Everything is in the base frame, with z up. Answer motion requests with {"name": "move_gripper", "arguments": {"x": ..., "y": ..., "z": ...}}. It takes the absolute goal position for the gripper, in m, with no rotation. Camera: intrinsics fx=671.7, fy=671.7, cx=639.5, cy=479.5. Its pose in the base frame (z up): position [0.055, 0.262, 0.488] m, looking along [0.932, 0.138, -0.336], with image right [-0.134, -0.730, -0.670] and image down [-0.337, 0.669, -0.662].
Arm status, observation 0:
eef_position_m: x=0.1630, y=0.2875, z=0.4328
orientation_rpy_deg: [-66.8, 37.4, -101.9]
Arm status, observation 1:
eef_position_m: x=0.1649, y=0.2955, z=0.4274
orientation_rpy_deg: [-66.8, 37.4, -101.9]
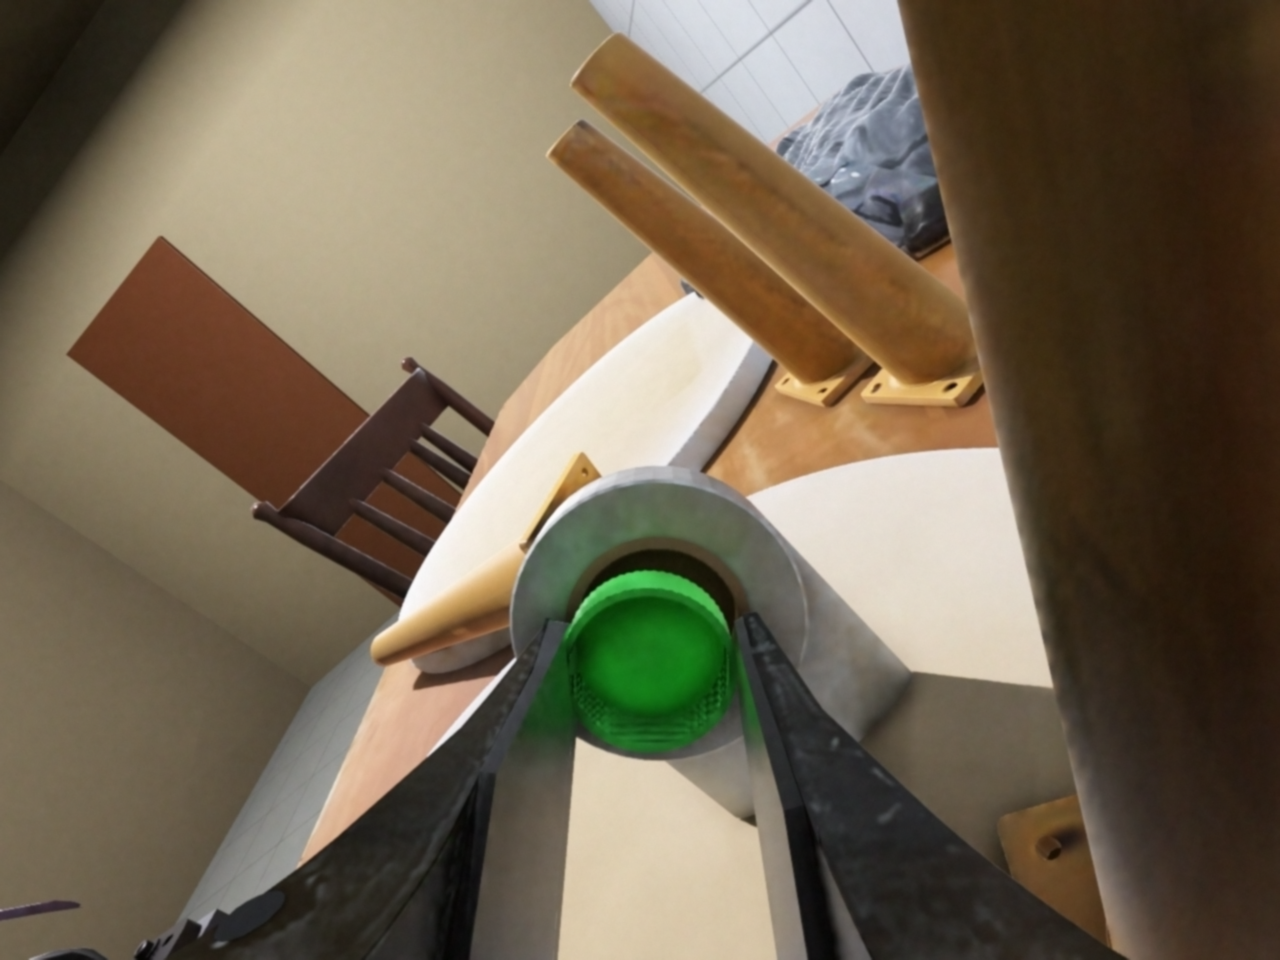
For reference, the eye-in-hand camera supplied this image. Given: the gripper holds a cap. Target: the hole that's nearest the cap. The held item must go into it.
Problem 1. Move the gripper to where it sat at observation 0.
{"name": "move_gripper", "arguments": {"x": 0.1630, "y": 0.2875, "z": 0.4328}}
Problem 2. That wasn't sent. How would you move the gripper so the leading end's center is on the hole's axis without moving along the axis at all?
{"name": "move_gripper", "arguments": {"x": 0.1650, "y": 0.2926, "z": 0.4280}}
